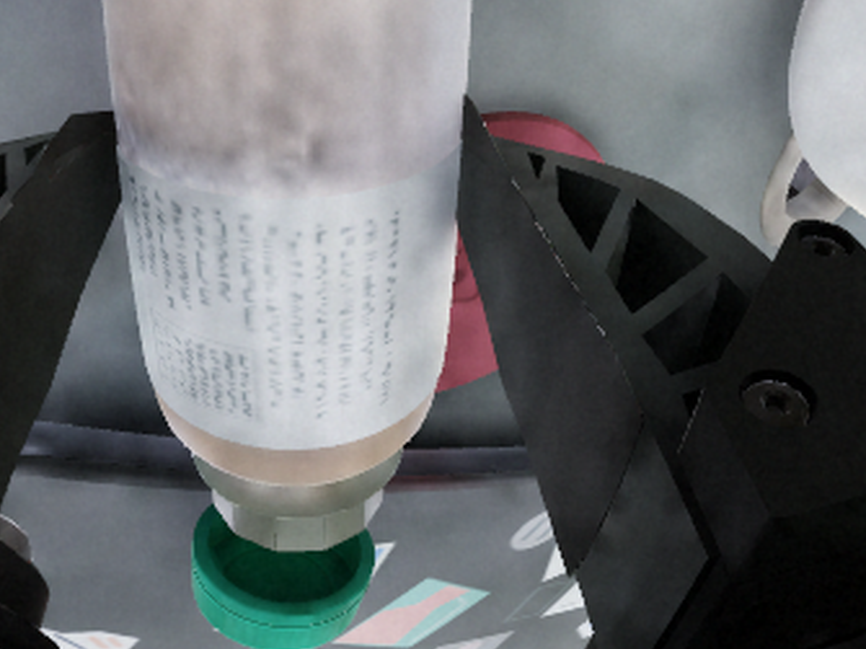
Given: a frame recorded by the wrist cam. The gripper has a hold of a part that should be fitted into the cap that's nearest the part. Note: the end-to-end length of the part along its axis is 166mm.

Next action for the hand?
Tilt the part's rear end 8° right and 5° farther from the camera, pivoting on its leading end. Then slide it straight in.
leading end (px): (297, 487)
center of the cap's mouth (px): (285, 544)
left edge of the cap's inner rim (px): (208, 529)
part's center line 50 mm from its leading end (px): (292, 298)
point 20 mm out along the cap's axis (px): (296, 485)
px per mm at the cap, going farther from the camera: 3.3
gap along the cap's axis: 19.7 mm
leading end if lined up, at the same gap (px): (296, 486)
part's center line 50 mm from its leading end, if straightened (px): (334, 290)
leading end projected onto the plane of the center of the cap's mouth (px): (286, 545)
